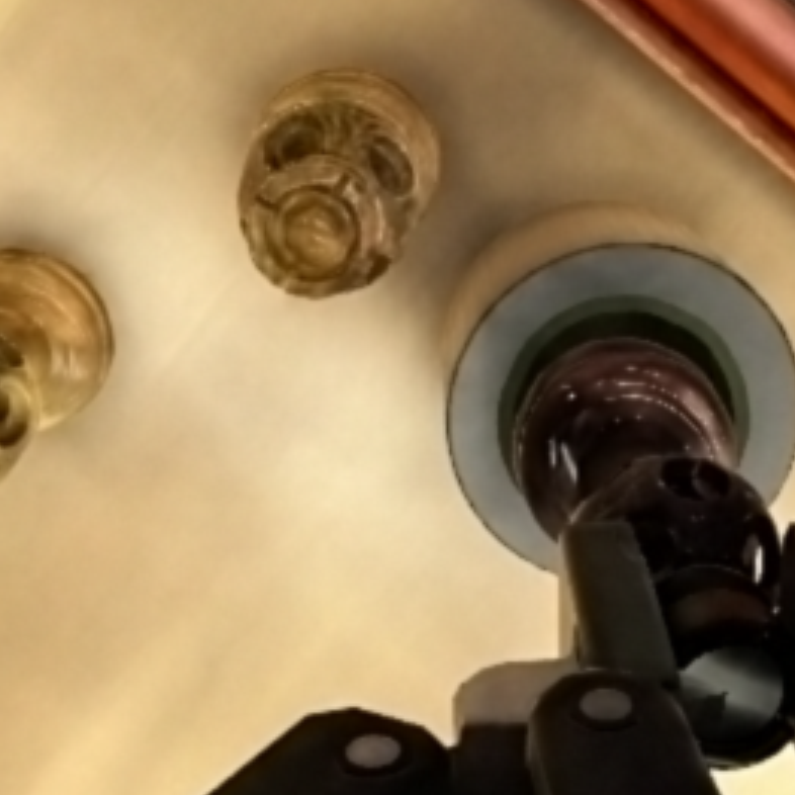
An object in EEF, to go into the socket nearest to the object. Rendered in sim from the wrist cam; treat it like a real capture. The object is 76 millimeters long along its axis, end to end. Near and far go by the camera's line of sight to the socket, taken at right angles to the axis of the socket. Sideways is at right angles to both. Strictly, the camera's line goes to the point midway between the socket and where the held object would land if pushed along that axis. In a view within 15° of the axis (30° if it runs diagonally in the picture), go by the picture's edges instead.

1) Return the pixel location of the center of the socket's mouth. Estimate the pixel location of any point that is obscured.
[624, 421]
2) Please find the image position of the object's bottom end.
[619, 441]
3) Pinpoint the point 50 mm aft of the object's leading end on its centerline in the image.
[685, 576]
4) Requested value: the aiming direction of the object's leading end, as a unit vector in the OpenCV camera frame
[-0.02, -0.33, 0.94]
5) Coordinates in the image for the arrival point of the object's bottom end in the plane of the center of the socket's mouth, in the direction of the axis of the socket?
[614, 428]
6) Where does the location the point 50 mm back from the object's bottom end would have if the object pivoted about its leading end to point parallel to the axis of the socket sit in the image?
[675, 572]
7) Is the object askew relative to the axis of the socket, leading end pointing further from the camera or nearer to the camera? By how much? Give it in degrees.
nearer, 1°
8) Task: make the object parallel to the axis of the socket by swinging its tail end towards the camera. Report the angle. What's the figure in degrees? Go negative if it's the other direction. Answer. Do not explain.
1
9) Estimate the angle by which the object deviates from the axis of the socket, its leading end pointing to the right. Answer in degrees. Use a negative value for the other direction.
-1
